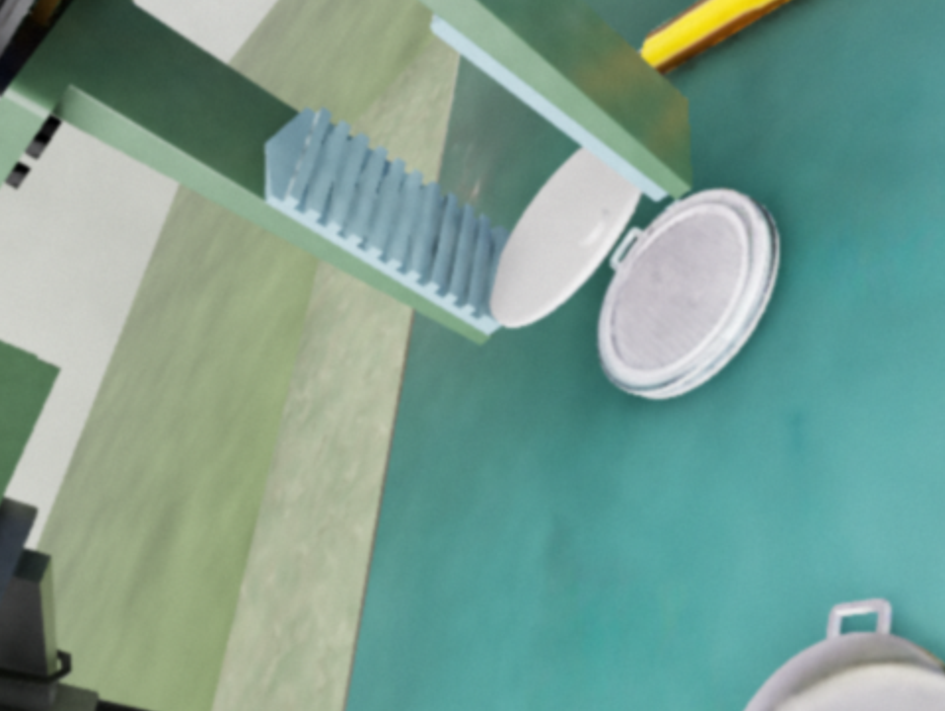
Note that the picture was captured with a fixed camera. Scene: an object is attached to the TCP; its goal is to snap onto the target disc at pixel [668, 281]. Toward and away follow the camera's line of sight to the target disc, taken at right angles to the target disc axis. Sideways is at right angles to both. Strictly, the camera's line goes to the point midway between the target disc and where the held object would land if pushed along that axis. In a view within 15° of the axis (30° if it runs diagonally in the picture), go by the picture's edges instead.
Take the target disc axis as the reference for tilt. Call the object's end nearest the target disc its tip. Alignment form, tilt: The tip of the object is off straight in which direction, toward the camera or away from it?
The tip is off straight by 7° toward the camera.

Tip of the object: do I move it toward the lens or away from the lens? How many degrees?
Away from the lens, 7°

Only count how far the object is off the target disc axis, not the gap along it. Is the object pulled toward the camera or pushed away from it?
pushed

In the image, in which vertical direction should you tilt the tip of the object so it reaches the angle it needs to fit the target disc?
Up

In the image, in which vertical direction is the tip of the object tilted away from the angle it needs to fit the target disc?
Down

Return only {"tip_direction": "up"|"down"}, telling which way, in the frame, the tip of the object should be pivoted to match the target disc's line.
{"tip_direction": "up"}
